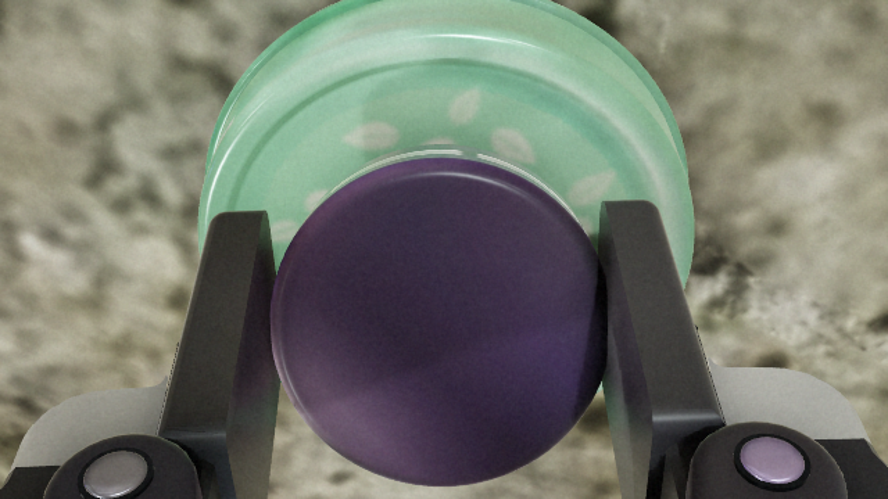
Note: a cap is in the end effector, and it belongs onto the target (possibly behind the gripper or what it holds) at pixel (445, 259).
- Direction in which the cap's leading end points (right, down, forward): [0.01, -0.22, 0.97]

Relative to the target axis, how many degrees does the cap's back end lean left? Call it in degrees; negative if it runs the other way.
1
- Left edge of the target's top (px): (197, 256)
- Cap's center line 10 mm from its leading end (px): (441, 322)
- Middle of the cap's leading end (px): (442, 299)
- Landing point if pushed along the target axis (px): (443, 242)
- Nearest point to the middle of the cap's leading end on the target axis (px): (445, 317)

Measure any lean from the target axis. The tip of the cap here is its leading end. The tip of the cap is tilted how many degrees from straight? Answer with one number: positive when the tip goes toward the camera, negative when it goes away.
-22°
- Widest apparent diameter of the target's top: 498 px
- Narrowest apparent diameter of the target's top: 404 px
